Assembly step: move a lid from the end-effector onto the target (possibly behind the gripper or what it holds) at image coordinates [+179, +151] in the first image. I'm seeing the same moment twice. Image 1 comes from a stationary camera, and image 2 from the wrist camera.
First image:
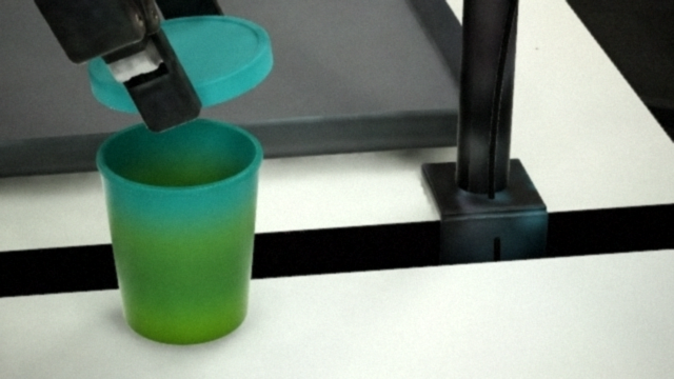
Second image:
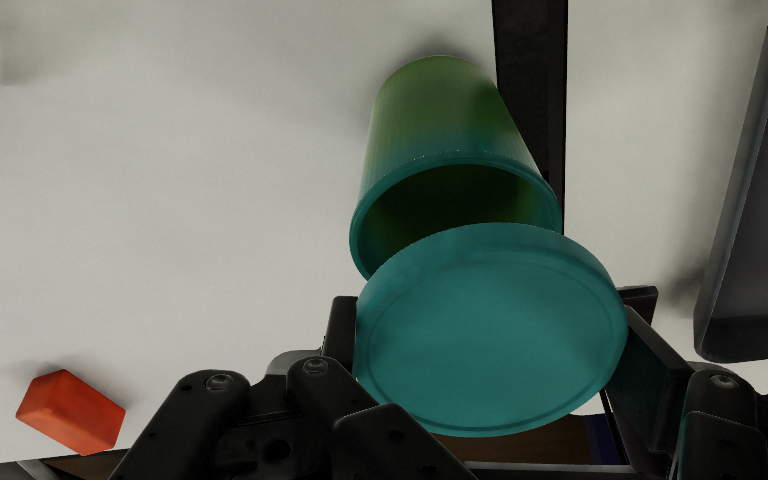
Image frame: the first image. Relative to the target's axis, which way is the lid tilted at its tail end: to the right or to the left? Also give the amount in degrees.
8° left
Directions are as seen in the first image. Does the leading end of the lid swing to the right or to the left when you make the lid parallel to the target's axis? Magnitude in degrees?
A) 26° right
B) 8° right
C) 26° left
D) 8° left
D
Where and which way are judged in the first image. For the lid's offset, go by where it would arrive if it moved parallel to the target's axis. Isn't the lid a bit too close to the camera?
No
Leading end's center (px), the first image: [182, 73]
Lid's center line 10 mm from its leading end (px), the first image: [178, 50]
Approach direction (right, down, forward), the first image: [-0.01, 0.89, 0.46]
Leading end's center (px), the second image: [482, 329]
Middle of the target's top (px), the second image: [455, 243]
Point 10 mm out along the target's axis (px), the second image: [458, 266]
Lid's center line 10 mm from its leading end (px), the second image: [488, 357]
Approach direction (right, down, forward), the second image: [-0.02, -0.70, 0.72]
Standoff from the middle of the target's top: 3.2 cm
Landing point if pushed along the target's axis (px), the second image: [468, 247]
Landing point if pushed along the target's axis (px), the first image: [185, 147]
